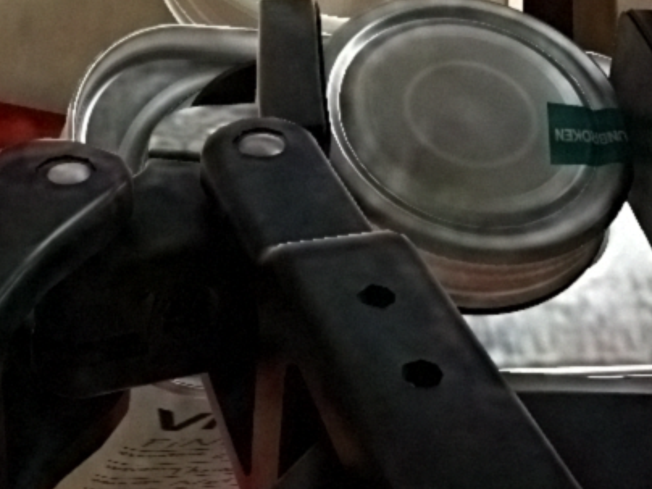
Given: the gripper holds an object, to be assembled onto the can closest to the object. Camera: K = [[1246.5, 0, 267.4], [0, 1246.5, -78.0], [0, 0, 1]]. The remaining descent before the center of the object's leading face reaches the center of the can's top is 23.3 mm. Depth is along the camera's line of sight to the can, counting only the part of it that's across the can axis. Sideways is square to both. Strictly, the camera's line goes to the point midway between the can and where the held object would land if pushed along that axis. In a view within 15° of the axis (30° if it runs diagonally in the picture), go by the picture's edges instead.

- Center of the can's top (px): (299, 168)
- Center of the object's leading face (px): (450, 171)
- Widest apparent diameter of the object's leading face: 324 px
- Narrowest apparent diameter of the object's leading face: 250 px
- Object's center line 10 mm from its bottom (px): (466, 125)
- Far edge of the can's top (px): (370, 95)
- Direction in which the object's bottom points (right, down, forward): [-0.10, 0.73, 0.67]
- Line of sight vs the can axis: 32 degrees
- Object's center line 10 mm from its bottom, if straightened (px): (483, 139)
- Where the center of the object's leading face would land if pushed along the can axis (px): (384, 236)

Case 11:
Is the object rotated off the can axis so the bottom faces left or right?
Right
